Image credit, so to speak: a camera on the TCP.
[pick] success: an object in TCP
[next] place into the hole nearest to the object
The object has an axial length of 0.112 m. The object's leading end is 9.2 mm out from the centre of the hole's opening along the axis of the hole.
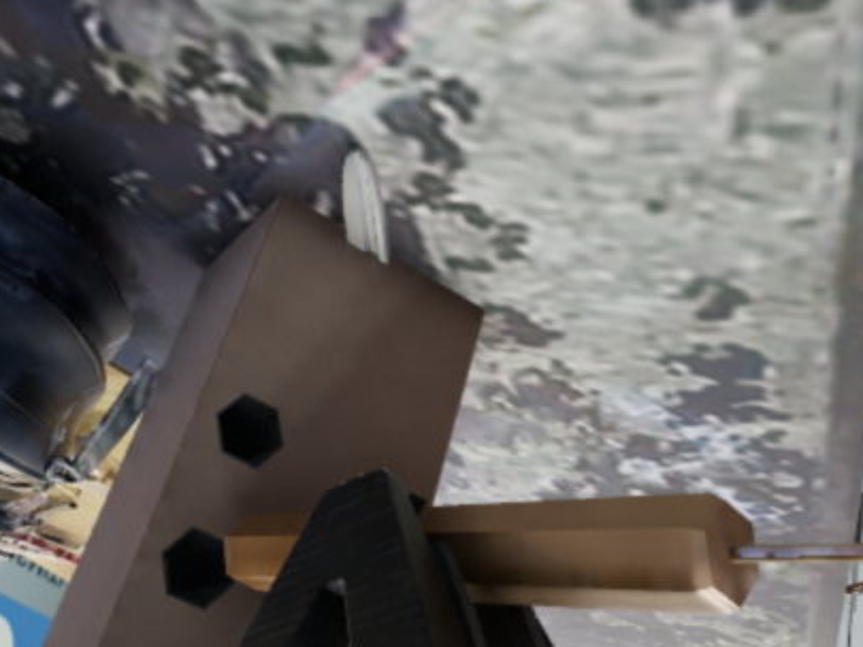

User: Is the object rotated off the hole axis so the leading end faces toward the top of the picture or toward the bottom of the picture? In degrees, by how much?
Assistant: 7° up

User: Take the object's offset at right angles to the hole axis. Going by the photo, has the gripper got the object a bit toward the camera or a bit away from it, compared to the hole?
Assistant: A bit away from the camera, 5 mm.

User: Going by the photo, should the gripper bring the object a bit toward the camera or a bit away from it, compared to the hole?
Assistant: A bit toward the camera, 5 mm.

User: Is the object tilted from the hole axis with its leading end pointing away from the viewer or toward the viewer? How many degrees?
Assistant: 10° toward

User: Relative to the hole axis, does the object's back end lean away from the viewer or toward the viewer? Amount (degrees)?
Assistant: 10° away

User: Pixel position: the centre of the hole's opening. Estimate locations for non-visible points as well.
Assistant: (198, 568)

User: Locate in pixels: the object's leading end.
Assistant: (248, 552)

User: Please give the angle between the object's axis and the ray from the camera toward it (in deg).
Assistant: 34

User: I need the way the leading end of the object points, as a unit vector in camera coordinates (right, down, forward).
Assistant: [-0.62, 0.16, 0.77]

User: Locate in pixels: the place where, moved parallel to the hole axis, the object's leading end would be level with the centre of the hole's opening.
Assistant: (226, 557)

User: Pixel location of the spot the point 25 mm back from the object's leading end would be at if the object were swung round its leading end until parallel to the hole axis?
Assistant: (321, 534)

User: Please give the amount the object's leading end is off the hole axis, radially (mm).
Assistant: 5
